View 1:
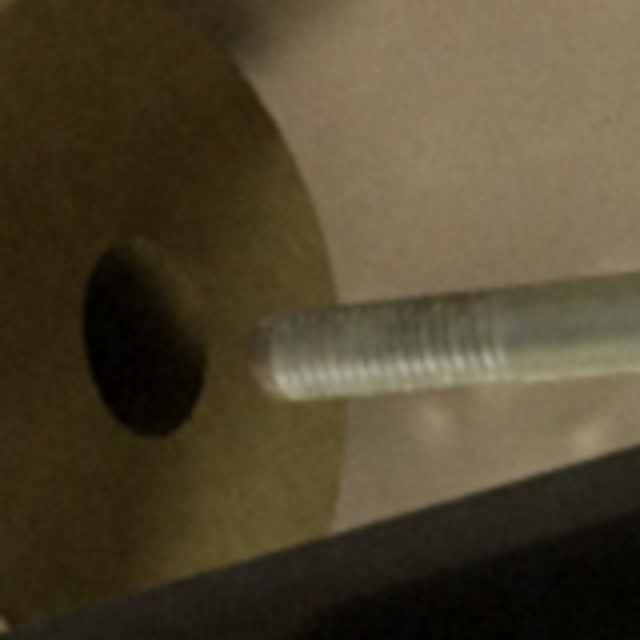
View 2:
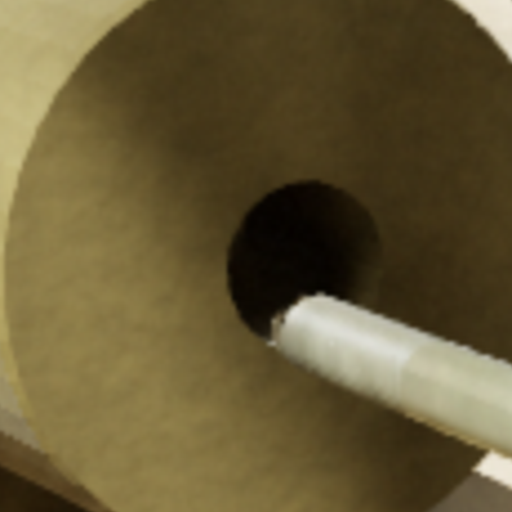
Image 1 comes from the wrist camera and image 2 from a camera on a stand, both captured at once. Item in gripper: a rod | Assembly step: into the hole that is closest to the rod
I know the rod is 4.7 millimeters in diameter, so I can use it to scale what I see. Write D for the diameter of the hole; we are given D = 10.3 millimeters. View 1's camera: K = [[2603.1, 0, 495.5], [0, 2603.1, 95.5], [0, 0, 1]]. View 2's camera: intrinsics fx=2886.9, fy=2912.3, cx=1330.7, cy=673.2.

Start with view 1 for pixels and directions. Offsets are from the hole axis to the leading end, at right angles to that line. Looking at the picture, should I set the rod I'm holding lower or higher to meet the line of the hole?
higher
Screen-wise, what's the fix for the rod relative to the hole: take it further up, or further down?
Take it further up on the screen.
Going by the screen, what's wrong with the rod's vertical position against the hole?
It's low
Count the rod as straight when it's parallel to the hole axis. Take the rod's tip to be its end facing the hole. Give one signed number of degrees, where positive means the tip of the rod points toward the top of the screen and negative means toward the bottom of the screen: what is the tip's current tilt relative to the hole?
3
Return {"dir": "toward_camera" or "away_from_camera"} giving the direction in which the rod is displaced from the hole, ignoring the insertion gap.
{"dir": "away_from_camera"}
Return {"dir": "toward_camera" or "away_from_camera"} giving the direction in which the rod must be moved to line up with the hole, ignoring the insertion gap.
{"dir": "toward_camera"}
